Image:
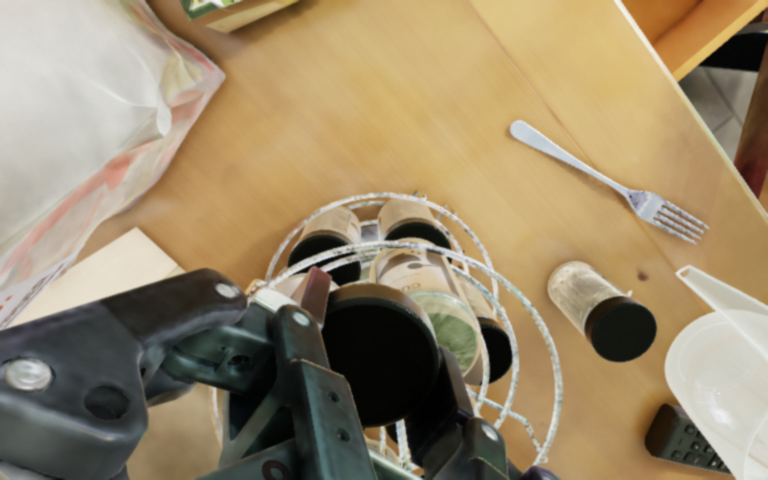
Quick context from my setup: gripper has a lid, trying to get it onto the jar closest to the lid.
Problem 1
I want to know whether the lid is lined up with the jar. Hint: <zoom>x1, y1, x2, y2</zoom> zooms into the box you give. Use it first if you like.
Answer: <zoom>220, 150, 550, 480</zoom>
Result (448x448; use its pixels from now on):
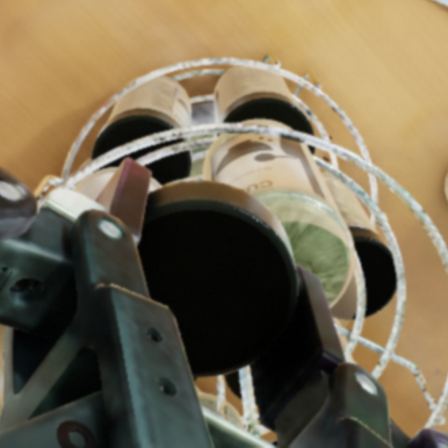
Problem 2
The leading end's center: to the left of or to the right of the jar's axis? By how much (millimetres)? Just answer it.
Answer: Left, 21.2 mm
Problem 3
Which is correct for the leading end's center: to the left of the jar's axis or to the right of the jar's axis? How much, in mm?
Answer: Left, 21.2 mm
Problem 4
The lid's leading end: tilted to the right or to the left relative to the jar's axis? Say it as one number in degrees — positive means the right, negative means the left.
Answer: 1
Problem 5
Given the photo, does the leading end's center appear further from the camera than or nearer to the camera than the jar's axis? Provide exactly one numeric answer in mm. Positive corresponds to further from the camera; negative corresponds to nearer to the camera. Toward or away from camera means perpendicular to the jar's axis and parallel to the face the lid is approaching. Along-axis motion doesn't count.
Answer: -15.7
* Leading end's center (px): (199, 267)
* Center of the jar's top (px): (282, 267)
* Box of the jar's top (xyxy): [215, 206, 347, 325]
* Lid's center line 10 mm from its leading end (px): (198, 288)
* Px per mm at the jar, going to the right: 3.6
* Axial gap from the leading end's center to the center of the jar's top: 22.3 mm
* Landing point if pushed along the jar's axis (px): (199, 227)
